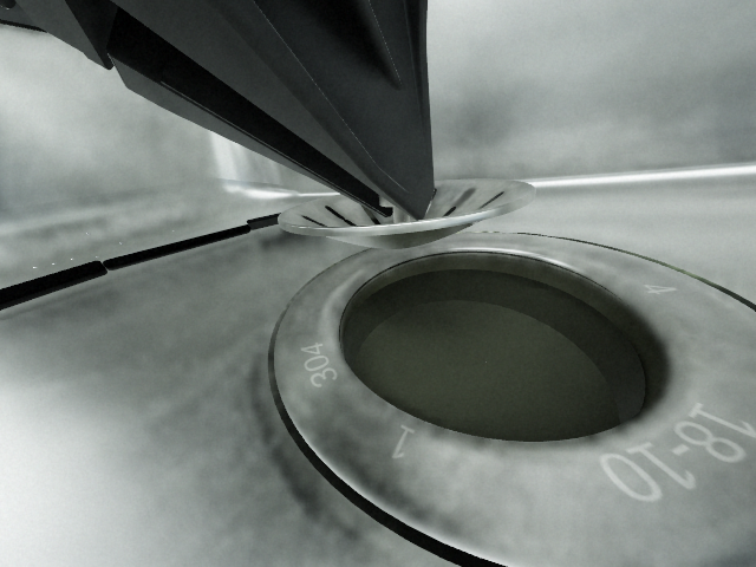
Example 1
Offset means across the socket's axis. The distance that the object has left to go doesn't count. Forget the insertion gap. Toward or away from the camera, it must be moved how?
Toward the camera
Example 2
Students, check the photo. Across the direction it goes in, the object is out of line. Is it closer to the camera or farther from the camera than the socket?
Farther
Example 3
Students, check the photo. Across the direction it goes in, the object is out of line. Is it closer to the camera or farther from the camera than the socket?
Farther
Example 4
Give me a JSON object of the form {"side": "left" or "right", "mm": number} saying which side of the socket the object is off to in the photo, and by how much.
{"side": "left", "mm": 21}
